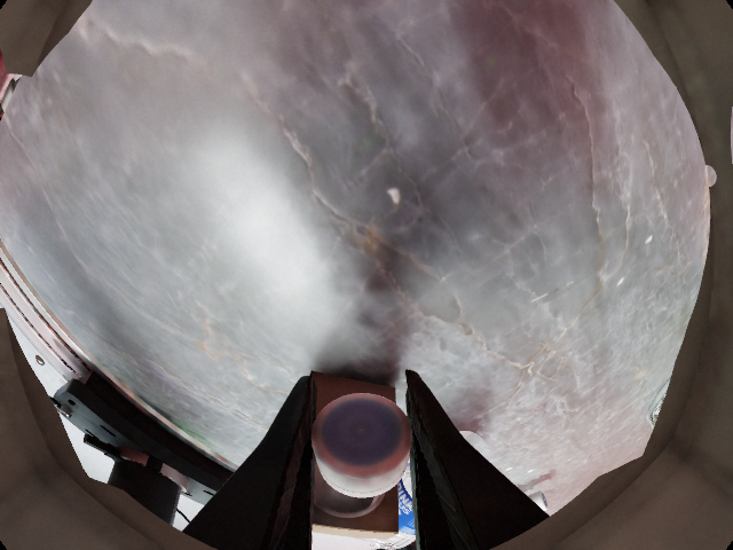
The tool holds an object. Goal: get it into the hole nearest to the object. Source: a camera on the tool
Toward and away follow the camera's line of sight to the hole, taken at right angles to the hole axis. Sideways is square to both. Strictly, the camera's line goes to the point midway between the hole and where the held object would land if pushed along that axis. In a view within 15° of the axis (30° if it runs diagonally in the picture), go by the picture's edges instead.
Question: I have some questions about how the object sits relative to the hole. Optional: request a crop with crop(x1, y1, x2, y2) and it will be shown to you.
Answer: crop(250, 390, 410, 550)
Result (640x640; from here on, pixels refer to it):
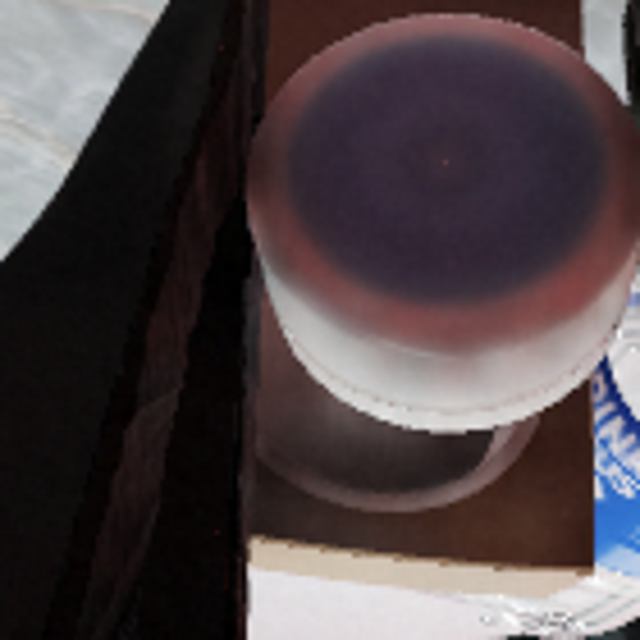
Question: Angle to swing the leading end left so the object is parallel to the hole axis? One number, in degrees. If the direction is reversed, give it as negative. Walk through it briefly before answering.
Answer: Leading end at (450, 268)
10 mm back along its center line: (448, 218)
If it were straight, that would be at (482, 217)
The difference has a component of 29.1 px left
At about 12.82 px/mm, that's 29.1 / 12.82 = 2.3 mm
Its rear end leans asin(2.3 / 10) = 13° that way, so its leading end points right
So: 13
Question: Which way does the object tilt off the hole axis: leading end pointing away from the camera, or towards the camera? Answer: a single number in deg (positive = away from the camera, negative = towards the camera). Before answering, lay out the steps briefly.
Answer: Leading end at (450, 268)
10 mm back along its center line: (448, 218)
If it were straight, that would be at (482, 217)
The difference has a component of 14.6 px towards the camera
At about 10.74 px/mm, that's 14.6 / 10.74 = 1.4 mm
Its rear end leans asin(1.4 / 10) = 8° that way, so its leading end points away from the camera
So: 8
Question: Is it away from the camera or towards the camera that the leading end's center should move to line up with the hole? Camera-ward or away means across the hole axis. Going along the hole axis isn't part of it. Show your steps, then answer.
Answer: Leading end at (450, 268), hole at (381, 354)
Gap along the axis ≈ 27.4 mm
Pushed straight in, it lands at (383, 371)
Its miss has a component of 14.3 px towards the camera
Scale that way ≈ 8.62 px/mm
Offset = 14.3 / 8.62 = 1.7 mm
So: away
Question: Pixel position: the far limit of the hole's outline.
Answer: (450, 246)
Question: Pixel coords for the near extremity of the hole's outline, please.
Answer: (304, 470)
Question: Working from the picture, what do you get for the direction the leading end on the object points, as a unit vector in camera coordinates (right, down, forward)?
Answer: [0.01, 0.84, 0.54]
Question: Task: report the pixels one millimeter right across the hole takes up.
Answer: 9.8
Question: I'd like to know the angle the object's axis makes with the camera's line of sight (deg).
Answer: 24°
